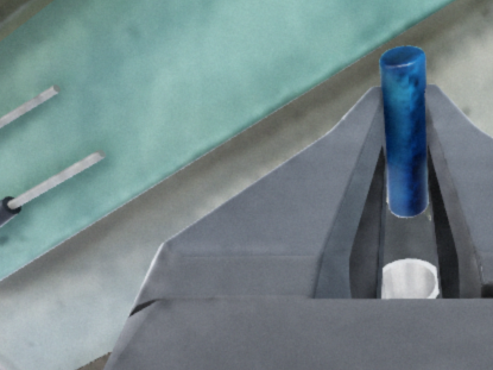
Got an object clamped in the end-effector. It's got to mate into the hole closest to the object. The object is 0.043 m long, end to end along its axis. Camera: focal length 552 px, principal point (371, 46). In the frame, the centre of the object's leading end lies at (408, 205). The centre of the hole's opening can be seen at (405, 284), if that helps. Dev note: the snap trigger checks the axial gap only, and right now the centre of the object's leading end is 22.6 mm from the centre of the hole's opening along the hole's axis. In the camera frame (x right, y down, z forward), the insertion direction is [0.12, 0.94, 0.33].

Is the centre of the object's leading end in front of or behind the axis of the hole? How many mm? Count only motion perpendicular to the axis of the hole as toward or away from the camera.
2 mm behind

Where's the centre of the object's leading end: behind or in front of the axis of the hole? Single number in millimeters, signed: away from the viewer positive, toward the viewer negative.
2
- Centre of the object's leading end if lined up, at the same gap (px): (396, 212)

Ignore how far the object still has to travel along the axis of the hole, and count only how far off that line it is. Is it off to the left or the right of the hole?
right
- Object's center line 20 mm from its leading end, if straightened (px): (400, 136)
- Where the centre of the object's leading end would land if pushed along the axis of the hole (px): (417, 276)
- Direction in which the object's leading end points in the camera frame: [0.07, 0.90, 0.42]

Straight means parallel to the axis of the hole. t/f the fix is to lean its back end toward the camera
false
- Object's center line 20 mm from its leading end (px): (405, 140)
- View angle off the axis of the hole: 47.2°
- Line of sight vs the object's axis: 48.9°
